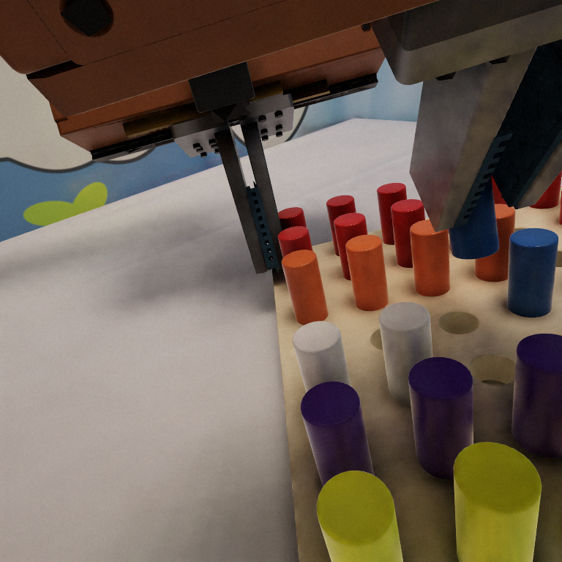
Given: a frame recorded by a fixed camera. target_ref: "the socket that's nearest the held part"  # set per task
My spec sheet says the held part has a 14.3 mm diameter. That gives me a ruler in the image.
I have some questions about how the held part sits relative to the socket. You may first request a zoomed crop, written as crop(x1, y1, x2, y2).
crop(370, 200, 550, 380)
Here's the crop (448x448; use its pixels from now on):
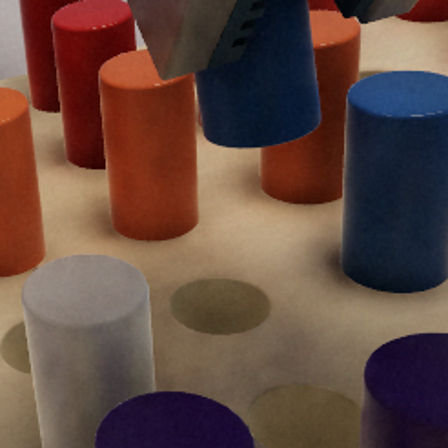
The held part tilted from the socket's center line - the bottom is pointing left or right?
right
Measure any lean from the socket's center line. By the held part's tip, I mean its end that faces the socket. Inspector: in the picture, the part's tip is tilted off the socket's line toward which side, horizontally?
Right
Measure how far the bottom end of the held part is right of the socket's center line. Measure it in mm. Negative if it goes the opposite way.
6
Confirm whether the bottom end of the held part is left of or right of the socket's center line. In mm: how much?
right, 6 mm
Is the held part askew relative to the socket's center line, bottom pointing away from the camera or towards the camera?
towards
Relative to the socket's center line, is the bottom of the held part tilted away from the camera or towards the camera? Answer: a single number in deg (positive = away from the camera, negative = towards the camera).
-8
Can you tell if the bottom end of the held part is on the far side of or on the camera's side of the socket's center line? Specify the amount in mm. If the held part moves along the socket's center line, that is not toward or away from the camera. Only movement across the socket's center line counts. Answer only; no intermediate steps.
camera's side, 2 mm
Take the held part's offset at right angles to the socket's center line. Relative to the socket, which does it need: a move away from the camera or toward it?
away
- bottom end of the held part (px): (261, 129)
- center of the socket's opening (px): (219, 303)
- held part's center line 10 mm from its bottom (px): (251, 57)
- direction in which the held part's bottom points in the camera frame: [0.28, 0.91, 0.32]
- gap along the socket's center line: 30 mm
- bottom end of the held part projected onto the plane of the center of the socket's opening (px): (262, 311)
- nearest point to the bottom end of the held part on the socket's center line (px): (214, 125)
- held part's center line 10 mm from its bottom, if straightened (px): (261, 60)
